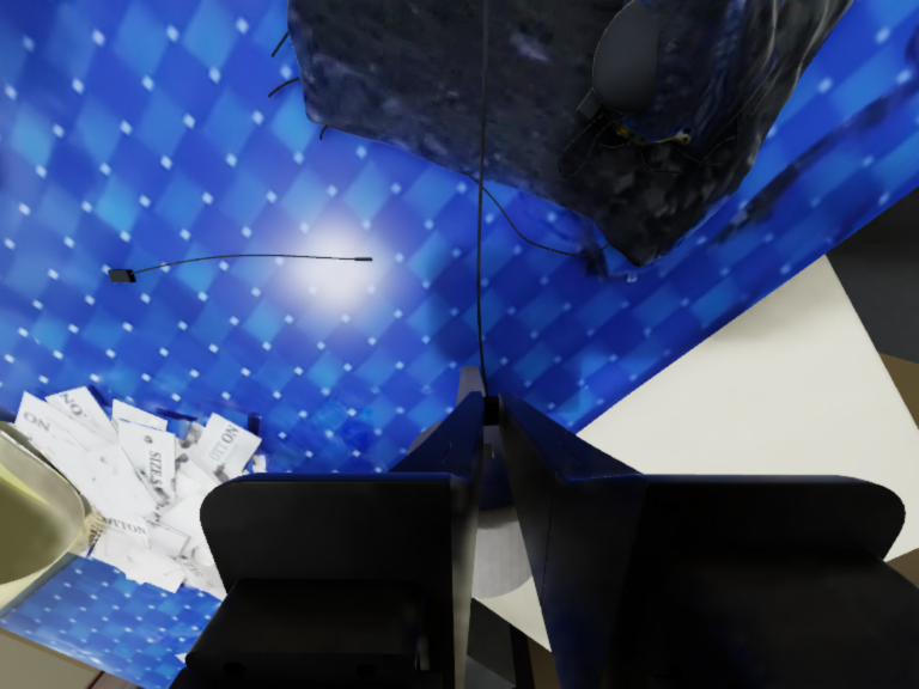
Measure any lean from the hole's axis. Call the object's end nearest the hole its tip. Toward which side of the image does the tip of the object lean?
Left
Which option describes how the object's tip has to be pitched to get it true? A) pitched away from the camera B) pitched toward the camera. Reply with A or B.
B
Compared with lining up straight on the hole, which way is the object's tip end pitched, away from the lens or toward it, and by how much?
Away from the lens, 8°
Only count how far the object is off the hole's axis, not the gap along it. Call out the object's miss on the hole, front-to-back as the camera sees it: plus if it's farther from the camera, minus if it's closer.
+2.1 mm
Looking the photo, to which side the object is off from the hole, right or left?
Right
